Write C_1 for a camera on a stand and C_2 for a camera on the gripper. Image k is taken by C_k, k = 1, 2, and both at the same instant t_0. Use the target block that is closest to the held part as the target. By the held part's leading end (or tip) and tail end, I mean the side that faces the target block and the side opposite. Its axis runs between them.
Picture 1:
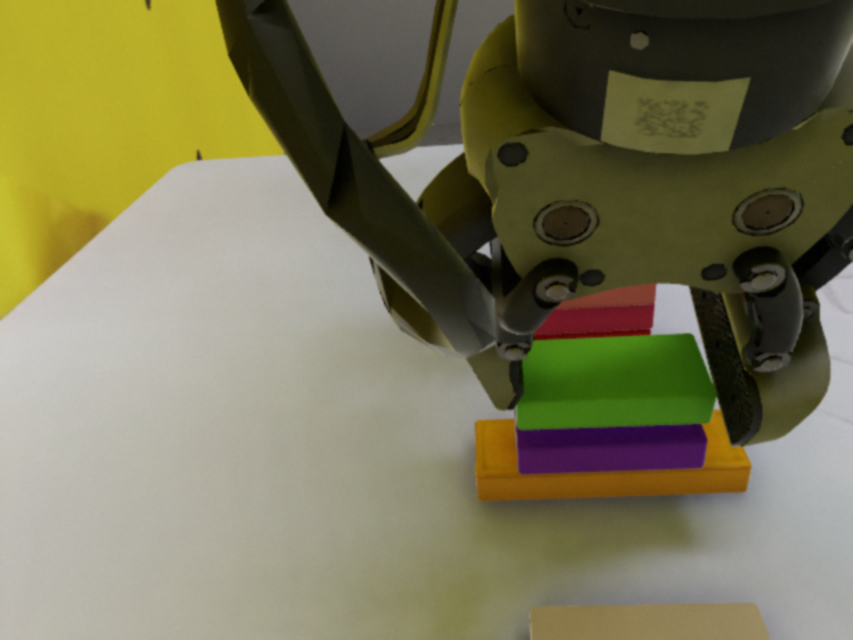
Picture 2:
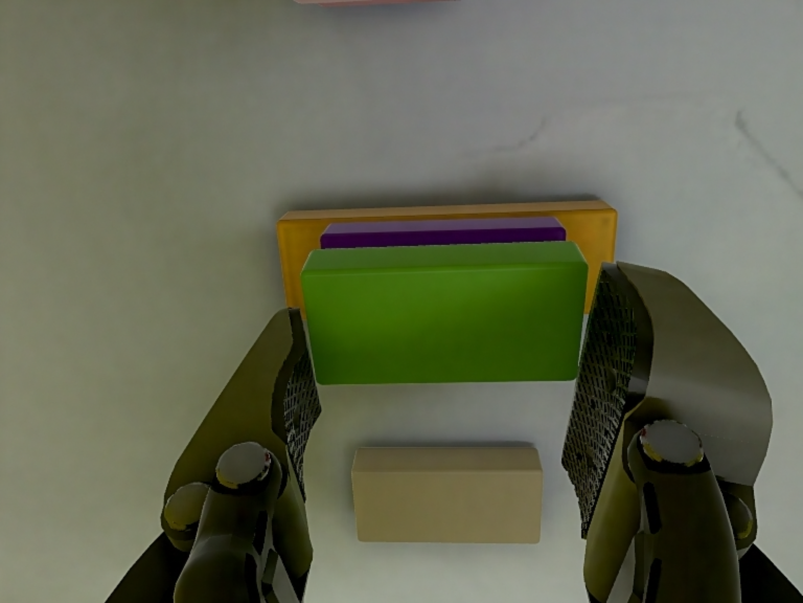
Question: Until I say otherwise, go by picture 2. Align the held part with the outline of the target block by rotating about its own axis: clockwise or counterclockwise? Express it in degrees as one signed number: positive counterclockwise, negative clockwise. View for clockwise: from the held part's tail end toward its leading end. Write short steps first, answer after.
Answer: Across its leading end, its midline runs from (317, 304) to (571, 298)
Matched to the target block, that would run from (317, 304) to (571, 298)
So it's rolled about 0°
So: 0

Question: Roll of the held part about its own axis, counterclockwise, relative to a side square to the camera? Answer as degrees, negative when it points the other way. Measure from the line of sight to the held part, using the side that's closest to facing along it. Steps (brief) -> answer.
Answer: Across its leading end, its midline runs from (317, 304) to (571, 298)
Square to the camera, that would run from (317, 306) to (571, 296)
So it's rolled about 1° clockwise
So: -1

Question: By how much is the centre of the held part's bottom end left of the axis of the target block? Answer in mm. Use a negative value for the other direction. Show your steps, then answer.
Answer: Leading end at (442, 301), target block at (442, 288)
Gap along the axis ≈ 8.2 mm
Pushed straight on, it lands at (442, 289)
Its miss has a component of 0.1 px right
Scale that way ≈ 4.03 px/mm
Offset = 0.1 / 4.03 = 0.0 mm
So: 0.0

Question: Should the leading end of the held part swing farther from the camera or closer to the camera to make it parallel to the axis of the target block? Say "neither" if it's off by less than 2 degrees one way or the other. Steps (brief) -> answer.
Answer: If it were straight, the held part would be seen about 21° from end-on
It's seen about 28° from end-on
Its tail end leans 28 - 21 = 7° farther from the camera, so its leading end points closer to the camera
So: Farther
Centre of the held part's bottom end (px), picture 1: (605, 394)
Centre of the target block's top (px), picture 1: (604, 413)
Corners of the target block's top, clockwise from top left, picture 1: (512, 390), (686, 382), (710, 440), (516, 447)
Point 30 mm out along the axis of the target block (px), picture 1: (608, 339)
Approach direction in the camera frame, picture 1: [0.10, 0.84, 0.53]
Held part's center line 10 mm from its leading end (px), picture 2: (443, 323)
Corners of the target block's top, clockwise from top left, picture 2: (317, 233), (569, 226), (561, 341), (328, 344)
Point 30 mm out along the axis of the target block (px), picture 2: (442, 340)
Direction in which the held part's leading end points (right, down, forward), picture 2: [0.05, -0.47, 0.88]
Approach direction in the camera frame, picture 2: [0.06, -0.37, 0.93]
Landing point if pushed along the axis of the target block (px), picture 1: (604, 414)
